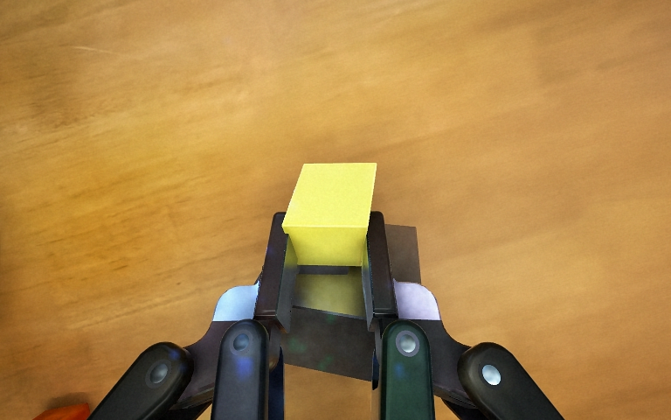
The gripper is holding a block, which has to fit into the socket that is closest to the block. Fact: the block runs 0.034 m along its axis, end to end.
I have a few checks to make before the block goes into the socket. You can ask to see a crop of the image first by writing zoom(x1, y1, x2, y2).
zoom(250, 160, 420, 330)
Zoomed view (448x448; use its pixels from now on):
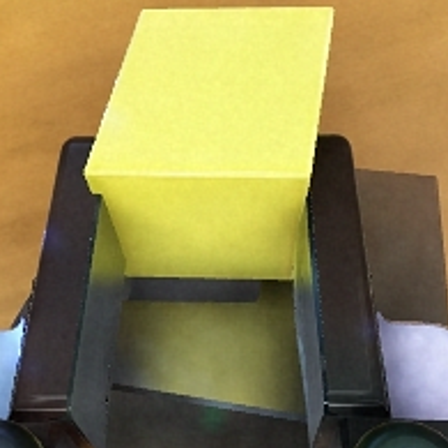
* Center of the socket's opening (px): (187, 238)
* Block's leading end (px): (224, 203)
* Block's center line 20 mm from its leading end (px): (221, 139)
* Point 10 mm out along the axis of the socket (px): (184, 194)
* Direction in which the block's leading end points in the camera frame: [0.03, 0.56, 0.83]
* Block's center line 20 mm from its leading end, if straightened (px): (220, 103)
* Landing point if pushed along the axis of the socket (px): (226, 235)
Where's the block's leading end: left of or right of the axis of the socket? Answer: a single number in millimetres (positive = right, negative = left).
6.8
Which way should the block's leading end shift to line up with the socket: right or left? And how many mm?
6.8 mm left
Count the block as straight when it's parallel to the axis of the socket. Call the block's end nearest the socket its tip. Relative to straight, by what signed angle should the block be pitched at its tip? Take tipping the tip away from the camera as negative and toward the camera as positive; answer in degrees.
+23°
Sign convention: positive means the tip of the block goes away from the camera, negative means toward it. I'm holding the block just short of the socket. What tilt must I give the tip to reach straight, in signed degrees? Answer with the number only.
-23
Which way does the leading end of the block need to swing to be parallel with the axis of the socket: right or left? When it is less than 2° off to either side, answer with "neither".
neither
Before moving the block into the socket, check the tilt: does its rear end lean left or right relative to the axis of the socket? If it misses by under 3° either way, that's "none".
none
